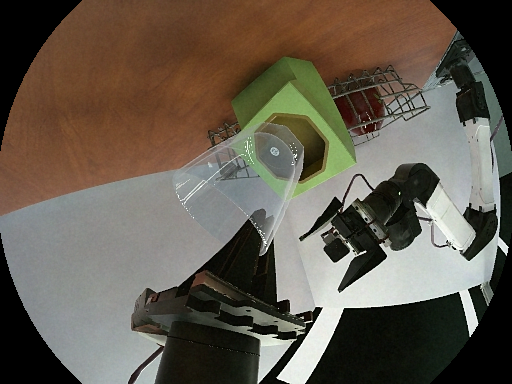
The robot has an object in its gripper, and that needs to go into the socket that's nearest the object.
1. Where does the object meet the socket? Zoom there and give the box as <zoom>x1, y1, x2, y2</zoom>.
<zoom>150, 40, 360, 250</zoom>
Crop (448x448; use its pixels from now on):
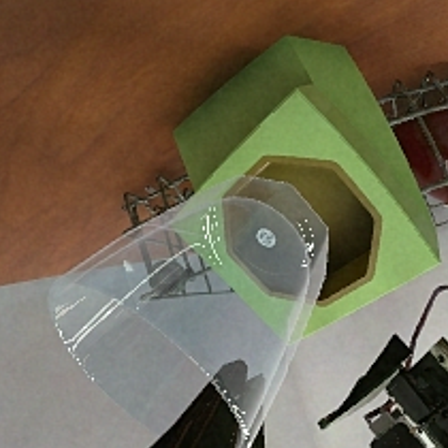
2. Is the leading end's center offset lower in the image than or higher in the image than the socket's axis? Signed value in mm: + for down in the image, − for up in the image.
-2.7
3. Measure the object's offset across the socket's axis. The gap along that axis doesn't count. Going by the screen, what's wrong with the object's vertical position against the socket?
It's high
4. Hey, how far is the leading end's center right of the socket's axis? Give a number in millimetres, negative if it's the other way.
-11.7
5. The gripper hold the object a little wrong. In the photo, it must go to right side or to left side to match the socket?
Right side
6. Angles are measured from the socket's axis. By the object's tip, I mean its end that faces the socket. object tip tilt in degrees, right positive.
8
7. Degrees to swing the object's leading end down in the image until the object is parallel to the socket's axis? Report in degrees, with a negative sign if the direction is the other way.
7
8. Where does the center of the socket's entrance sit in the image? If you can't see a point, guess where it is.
x=298, y=235
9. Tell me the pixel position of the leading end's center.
x=268, y=235
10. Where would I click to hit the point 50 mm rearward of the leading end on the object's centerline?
x=208, y=301
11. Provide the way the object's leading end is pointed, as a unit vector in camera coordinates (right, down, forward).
[0.52, -0.65, 0.56]
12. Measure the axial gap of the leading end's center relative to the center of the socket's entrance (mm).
11.7 mm
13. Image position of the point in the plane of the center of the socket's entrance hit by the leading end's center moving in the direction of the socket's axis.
x=275, y=225
